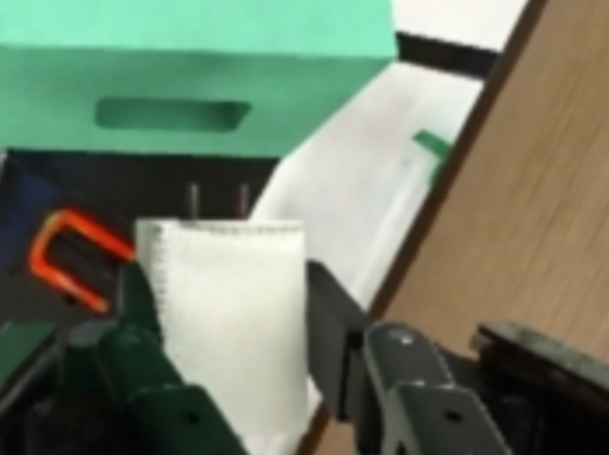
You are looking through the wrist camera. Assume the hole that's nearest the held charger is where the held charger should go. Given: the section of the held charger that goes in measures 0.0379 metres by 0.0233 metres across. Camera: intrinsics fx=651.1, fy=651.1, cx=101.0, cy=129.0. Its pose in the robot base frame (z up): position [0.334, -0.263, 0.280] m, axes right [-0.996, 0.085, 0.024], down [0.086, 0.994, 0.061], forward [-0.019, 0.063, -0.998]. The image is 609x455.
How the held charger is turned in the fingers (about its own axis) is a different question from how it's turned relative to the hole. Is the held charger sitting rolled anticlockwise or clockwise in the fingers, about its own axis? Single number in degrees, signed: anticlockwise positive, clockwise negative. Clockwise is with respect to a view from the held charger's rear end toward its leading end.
-6

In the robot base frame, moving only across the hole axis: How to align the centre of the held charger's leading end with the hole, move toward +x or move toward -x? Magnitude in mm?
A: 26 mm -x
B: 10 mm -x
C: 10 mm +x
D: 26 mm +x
C

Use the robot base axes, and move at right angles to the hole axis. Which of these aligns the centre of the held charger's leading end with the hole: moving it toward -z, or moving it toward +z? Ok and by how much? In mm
Unclear from this view: probably between 18 mm -z and 5 mm -z. A closer look or another angle would help.

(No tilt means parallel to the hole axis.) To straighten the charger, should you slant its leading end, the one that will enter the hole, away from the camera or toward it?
away

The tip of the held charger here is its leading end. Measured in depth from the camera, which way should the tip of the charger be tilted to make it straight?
Away from the camera

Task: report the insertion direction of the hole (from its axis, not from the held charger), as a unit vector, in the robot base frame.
[-0.12, -0.92, -0.37]

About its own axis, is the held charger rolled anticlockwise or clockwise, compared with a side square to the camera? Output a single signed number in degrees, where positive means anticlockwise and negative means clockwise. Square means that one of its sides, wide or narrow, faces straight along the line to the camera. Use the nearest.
-18

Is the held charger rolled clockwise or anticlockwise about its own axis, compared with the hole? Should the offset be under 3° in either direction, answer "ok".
Clockwise

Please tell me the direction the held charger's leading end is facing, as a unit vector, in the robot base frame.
[-0.10, -0.98, -0.19]

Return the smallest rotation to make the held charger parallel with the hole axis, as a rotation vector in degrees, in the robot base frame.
[11, -1, -1]

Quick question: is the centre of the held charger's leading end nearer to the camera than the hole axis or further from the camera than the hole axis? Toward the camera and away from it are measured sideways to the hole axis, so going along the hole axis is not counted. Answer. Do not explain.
Nearer
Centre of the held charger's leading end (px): (216, 184)
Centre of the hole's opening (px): (169, 116)
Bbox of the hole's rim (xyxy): [94, 96, 255, 133]
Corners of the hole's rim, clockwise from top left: (96, 96), (255, 101), (233, 133), (94, 128)
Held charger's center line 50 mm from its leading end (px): (219, 393)
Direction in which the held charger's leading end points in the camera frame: [0.01, -0.99, 0.13]
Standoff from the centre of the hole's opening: 23 mm
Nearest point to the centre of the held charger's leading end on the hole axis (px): (170, 196)
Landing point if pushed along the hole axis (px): (213, 98)
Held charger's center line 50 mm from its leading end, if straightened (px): (222, 400)
